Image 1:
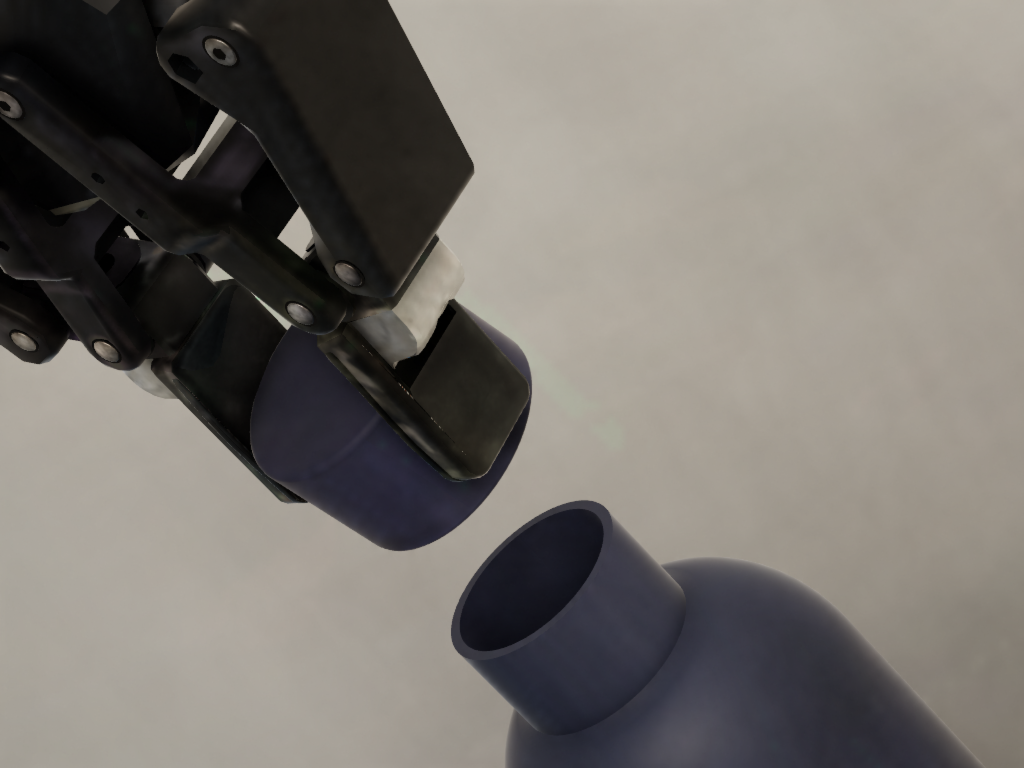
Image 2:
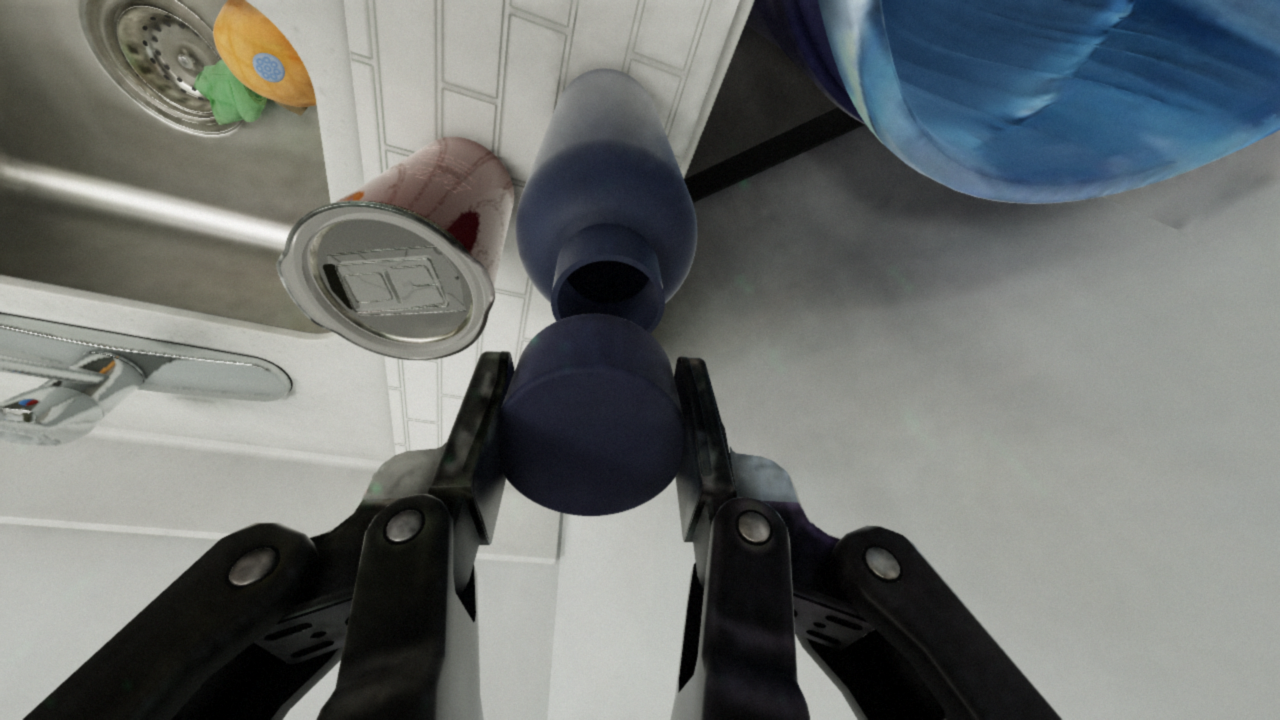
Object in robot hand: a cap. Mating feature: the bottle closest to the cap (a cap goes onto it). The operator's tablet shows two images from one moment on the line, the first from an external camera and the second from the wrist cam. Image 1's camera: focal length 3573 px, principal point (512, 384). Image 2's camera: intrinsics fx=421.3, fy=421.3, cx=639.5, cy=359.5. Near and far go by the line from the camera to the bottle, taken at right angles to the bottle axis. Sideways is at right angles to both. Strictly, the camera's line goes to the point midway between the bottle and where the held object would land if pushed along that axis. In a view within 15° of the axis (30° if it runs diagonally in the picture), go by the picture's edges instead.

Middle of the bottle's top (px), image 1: (530, 579)
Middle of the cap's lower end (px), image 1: (447, 444)
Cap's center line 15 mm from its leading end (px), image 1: (384, 402)
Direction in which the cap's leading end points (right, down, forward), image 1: [0.70, 0.48, 0.53]
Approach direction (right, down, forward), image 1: [0.62, 0.66, 0.42]
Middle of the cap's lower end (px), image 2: (595, 383)
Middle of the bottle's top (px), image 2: (608, 306)
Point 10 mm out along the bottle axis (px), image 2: (608, 325)
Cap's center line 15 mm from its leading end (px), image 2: (593, 416)
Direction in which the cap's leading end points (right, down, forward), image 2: [-0.06, -0.49, 0.87]
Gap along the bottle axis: 30.4 mm
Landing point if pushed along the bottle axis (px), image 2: (597, 317)
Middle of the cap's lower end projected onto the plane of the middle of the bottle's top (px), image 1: (556, 556)
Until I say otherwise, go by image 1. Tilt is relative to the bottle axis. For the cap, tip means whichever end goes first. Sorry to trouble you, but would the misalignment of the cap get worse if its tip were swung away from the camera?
Yes
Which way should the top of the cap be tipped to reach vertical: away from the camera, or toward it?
away
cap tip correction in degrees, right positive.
-10
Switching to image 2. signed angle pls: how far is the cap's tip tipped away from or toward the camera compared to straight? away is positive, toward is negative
+13°
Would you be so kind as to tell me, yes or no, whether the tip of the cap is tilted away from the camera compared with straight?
Yes
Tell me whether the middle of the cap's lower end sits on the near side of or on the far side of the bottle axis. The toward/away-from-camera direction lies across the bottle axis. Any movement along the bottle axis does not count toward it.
Far side
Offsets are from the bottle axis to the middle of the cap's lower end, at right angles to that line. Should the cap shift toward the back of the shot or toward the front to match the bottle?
Toward the front
